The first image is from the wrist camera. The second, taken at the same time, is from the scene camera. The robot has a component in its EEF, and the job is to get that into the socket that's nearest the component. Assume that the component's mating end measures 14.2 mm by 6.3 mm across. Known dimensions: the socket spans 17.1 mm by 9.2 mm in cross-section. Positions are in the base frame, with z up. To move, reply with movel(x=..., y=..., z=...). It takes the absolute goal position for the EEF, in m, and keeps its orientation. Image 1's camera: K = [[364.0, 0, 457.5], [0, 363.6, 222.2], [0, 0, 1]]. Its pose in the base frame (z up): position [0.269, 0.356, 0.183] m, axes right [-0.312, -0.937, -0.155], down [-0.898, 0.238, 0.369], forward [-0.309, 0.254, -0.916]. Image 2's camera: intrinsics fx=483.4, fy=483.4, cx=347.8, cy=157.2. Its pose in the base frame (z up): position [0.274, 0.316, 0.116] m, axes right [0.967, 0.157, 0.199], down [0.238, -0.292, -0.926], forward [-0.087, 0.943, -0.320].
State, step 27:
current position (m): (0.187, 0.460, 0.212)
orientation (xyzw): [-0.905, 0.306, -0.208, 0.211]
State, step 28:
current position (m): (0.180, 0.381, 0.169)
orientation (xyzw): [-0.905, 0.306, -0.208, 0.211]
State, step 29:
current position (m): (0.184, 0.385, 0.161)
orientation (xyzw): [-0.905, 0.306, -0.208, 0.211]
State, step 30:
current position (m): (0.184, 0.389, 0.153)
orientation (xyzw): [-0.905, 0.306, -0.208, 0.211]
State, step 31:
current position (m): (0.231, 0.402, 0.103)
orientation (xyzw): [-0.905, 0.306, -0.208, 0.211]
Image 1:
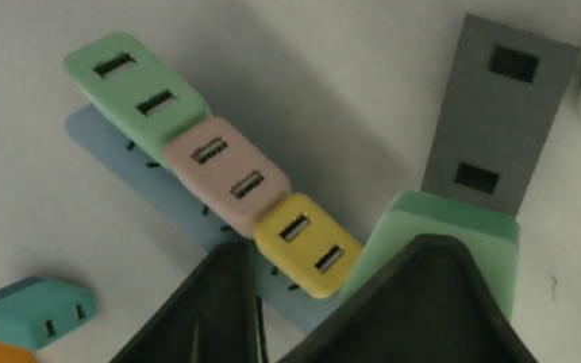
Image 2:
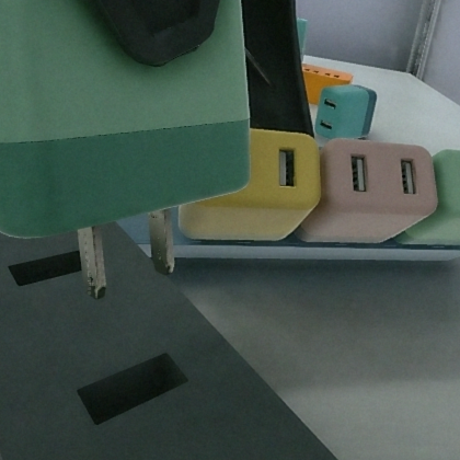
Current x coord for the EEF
0.231
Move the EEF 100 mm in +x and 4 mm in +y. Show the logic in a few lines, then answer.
Now at (0.231, 0.402, 0.103)
Move by (0.100, 0.004, 0.000)
x: 0.231 + 0.100 = 0.331
y: 0.402 + 0.004 = 0.406
z: 0.103 + 0.000 = 0.103
So: movel(x=0.331, y=0.406, z=0.103)
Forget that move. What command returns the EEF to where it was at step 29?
movel(x=0.184, y=0.385, z=0.161)
